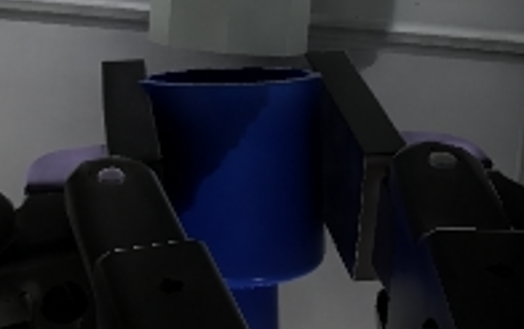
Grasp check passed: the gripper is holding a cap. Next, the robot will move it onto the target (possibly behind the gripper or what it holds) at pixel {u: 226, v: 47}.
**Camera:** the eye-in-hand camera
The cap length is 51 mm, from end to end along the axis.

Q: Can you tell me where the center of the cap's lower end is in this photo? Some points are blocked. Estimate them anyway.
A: [228, 75]

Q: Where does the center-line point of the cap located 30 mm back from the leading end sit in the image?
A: [234, 256]

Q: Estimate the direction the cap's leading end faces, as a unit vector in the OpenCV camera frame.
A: [-0.04, -1.00, -0.08]

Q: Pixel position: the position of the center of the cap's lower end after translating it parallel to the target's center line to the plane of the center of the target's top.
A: [231, 46]

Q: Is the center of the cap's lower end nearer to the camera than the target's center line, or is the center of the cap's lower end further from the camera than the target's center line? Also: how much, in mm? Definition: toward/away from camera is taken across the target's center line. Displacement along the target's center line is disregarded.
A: Can't tell exactly from this view: somewhere between 6.0 mm nearer and 17.0 mm further. I'd look again from closer, or from another side.

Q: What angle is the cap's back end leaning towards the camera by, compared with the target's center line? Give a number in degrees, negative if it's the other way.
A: 0.4

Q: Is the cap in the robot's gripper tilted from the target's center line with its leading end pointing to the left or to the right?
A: Left

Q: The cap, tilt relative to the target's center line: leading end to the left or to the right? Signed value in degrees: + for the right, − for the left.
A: -7.1
